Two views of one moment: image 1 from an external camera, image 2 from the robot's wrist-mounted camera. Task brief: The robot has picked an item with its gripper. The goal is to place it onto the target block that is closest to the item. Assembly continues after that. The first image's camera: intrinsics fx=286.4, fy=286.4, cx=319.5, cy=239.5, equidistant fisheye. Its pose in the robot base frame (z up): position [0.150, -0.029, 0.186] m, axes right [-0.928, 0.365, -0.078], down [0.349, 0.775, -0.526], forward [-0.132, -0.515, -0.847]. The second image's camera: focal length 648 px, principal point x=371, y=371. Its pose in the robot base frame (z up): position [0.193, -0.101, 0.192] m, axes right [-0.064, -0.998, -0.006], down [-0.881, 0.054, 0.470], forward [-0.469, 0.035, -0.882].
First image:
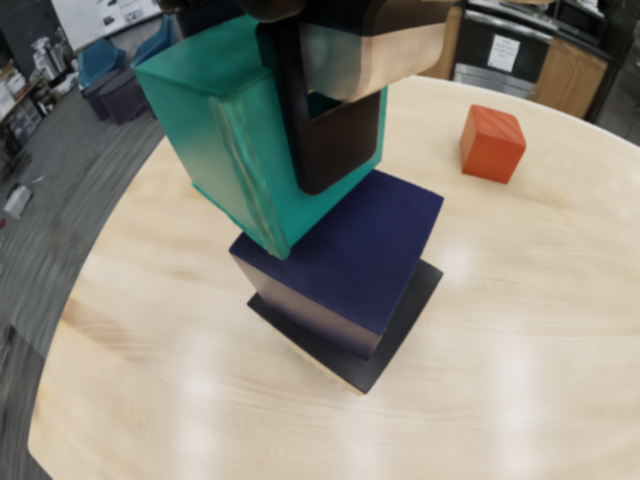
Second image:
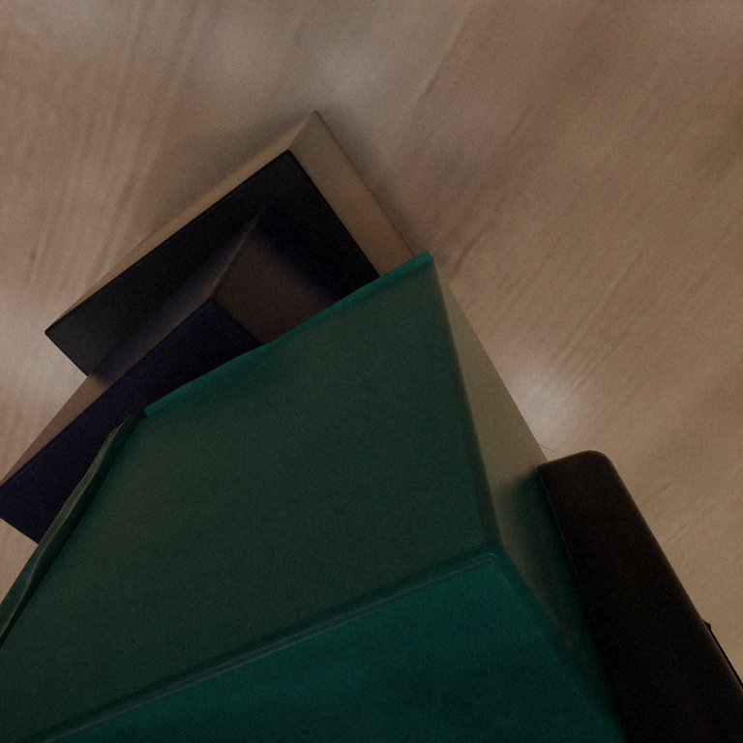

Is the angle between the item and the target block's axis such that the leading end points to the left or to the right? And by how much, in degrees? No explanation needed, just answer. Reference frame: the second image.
0 deg
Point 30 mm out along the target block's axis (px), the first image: x=339, y=138
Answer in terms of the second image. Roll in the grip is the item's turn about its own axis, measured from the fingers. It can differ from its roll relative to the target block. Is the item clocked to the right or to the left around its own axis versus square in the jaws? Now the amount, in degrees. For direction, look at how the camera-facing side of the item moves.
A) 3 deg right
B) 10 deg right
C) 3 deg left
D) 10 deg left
D
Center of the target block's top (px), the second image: x=220, y=520
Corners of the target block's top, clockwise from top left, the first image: x=314, y=146, x=446, y=196, x=382, y=337, x=225, y=250
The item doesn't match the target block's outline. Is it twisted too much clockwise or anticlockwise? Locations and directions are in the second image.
clockwise
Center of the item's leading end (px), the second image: x=356, y=479
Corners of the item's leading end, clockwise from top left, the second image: x=106, y=426, x=426, y=245, x=587, y=528, x=307, y=643
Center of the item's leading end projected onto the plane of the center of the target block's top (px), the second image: x=357, y=452
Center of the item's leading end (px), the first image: x=282, y=172
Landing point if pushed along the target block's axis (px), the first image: x=285, y=184
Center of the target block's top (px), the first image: x=342, y=220
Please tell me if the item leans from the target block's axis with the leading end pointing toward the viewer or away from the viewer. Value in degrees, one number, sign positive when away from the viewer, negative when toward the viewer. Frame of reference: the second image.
0
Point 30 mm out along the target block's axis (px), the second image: x=160, y=710
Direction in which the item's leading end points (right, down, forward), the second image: [0.01, -0.47, 0.88]
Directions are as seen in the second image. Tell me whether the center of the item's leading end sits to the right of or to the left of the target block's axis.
Right
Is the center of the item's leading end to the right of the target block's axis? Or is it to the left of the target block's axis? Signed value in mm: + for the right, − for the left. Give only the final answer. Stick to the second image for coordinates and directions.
17
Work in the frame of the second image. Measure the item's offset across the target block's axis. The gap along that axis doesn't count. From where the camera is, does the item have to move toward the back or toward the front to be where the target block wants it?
back
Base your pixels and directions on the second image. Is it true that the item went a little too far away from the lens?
No
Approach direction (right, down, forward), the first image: [0.08, 0.53, 0.85]
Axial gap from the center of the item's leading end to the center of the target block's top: 6 mm
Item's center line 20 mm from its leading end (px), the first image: x=269, y=120
